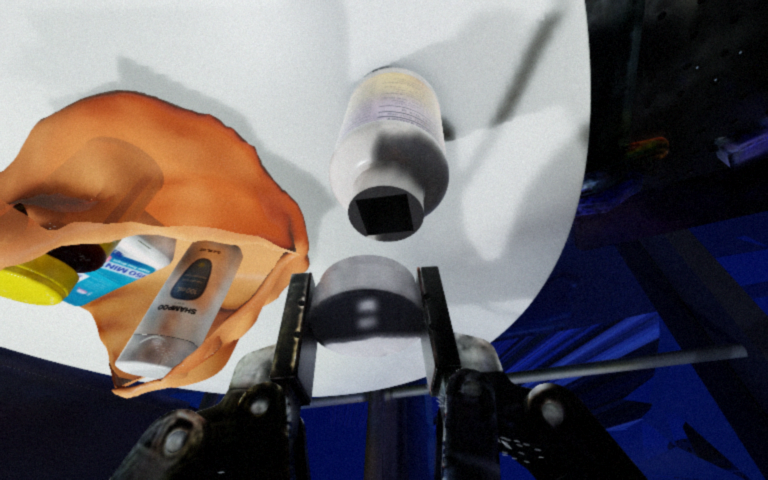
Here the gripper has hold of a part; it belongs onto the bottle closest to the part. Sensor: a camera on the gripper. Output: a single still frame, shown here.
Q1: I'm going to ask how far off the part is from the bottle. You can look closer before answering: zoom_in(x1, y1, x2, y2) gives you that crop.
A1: zoom_in(270, 120, 490, 340)
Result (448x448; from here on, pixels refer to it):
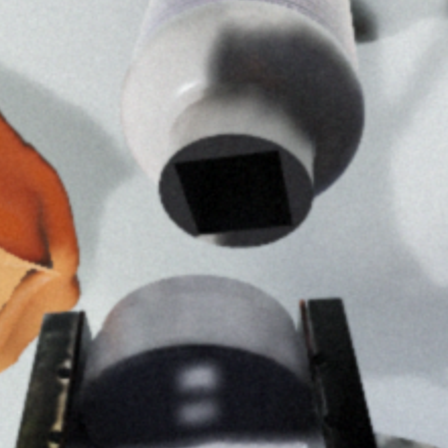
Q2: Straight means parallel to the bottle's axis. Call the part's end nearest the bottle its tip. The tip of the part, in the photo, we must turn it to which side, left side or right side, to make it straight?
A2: right
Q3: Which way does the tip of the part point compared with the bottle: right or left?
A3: Left
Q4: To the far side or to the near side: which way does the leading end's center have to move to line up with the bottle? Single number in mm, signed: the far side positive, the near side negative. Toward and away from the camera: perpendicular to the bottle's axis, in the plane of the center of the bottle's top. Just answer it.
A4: -10
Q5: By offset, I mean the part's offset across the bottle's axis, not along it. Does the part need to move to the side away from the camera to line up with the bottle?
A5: No
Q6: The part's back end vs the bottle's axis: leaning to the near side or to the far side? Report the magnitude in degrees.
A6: 8° to the near side
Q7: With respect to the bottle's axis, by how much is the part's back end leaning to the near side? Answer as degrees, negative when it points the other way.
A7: 8
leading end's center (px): [199, 346]
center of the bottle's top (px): [235, 196]
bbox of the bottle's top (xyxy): [159, 133, 313, 248]
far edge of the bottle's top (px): [229, 248]
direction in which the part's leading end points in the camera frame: [-0.02, -0.64, 0.77]
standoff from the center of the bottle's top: 31 mm
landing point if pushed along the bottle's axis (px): [212, 227]
